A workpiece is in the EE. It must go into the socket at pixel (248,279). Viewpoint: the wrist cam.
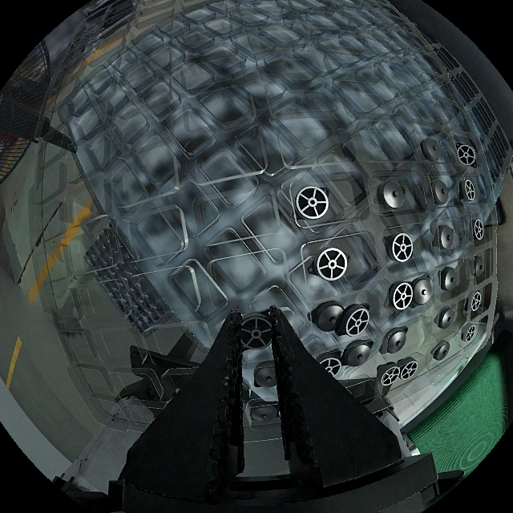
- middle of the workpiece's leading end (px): x=256, y=329
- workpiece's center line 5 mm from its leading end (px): x=256, y=332
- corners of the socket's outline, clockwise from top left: x=203, y=261, x=285, y=245, x=293, y=296, x=214, y=310
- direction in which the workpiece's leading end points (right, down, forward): [0.00, -0.02, 1.00]
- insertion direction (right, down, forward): [0.00, -0.09, 1.00]
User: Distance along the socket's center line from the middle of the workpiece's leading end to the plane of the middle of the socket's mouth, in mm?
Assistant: Unclear from nearly end-on: about 0 to 8 mm. A side view would settle it.
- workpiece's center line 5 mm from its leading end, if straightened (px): x=256, y=333
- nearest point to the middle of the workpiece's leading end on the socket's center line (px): x=248, y=281
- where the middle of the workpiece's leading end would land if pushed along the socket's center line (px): x=256, y=325
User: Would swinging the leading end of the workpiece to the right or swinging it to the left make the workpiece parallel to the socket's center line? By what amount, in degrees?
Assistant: 0°
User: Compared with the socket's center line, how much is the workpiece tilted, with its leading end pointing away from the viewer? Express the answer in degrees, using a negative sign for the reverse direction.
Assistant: 4
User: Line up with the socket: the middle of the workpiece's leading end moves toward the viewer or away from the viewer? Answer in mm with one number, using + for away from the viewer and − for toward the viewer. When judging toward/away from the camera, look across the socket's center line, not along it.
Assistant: -24.8
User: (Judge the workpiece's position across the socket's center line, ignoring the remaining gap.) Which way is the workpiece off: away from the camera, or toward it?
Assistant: away
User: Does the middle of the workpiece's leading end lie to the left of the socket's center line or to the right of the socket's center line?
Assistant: right
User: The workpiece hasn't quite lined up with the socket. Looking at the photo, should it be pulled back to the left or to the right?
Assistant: It should be pulled back to the left.
